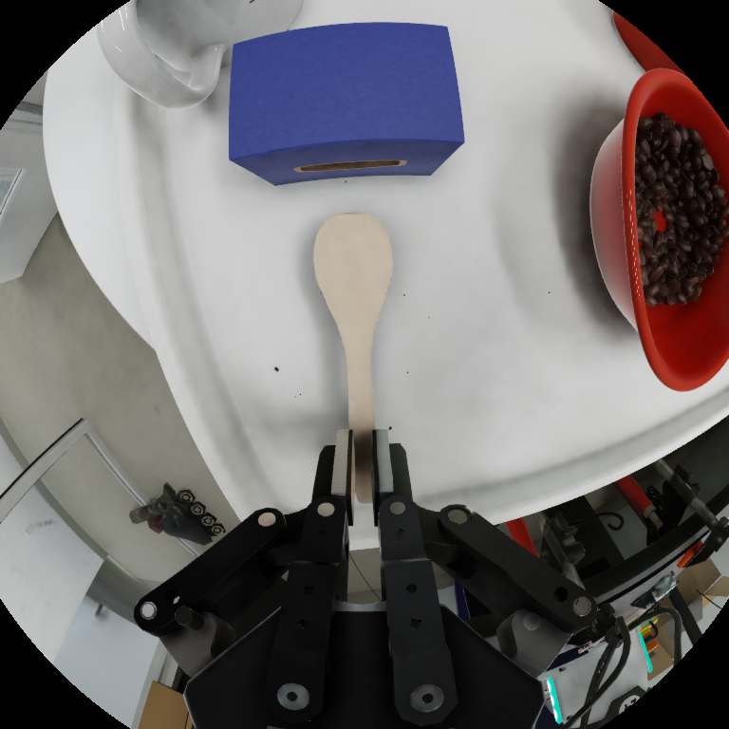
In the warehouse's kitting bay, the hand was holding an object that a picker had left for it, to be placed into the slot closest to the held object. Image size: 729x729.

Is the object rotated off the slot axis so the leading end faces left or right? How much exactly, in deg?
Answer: right, 0.4°
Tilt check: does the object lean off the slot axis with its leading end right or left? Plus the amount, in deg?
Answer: right, 0.4°
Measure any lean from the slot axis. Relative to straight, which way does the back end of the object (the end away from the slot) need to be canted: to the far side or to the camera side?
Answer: Far side
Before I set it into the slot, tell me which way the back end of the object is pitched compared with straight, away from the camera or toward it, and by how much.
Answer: Toward the camera by 7.4°
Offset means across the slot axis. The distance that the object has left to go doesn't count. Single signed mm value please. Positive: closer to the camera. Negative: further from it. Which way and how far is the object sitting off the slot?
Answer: -4.6
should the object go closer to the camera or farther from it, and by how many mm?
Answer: closer to the camera, 4.6 mm
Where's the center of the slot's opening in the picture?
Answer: [350, 165]
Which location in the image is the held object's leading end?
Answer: [350, 212]
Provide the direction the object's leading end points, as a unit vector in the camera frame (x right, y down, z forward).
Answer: [-0.05, -0.96, -0.27]
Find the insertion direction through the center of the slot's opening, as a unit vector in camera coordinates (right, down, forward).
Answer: [-0.05, -0.92, -0.39]
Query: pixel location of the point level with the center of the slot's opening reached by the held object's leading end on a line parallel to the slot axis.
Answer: [348, 168]
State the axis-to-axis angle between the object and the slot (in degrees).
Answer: 7.4°
